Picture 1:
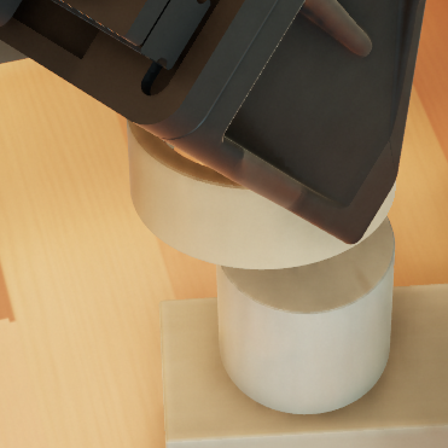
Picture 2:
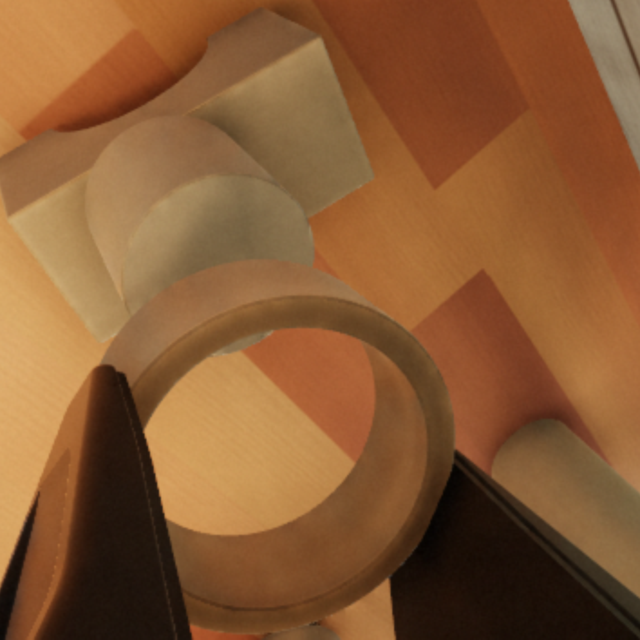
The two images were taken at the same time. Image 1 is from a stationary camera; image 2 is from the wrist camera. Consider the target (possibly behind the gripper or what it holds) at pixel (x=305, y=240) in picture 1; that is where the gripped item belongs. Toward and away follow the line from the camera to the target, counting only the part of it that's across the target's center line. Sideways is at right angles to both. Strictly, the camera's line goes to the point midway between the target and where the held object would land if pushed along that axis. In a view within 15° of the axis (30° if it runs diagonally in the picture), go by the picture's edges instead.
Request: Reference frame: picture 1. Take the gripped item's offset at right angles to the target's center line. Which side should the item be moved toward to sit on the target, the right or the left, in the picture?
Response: right
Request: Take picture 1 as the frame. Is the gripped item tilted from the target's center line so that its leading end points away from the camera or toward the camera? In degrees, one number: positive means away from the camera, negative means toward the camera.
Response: -12
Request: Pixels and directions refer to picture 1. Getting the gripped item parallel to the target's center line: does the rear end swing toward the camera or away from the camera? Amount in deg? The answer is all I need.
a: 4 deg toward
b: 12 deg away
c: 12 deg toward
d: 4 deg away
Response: c
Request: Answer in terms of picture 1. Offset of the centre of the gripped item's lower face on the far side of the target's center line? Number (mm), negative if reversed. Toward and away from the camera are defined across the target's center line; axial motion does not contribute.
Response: -6.8
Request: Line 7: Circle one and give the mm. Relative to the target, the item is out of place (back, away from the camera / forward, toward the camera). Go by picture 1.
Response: Forward, toward the camera, 6.8 mm
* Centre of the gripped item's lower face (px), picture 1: (262, 184)
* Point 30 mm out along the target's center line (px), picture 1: (305, 117)
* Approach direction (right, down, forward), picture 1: [0.03, 0.68, 0.73]
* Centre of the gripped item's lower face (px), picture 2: (250, 416)
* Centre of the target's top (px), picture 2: (222, 271)
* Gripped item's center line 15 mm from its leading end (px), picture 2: (287, 475)
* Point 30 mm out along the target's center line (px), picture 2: (304, 386)
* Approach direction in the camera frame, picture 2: [-0.36, -0.47, 0.80]
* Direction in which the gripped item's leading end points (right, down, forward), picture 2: [-0.29, -0.30, 0.91]
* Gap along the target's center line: 22.3 mm
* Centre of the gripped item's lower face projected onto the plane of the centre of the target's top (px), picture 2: (199, 328)
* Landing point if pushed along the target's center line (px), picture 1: (264, 274)
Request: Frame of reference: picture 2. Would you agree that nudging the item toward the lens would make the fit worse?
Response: No
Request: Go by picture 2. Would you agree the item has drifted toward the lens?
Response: No
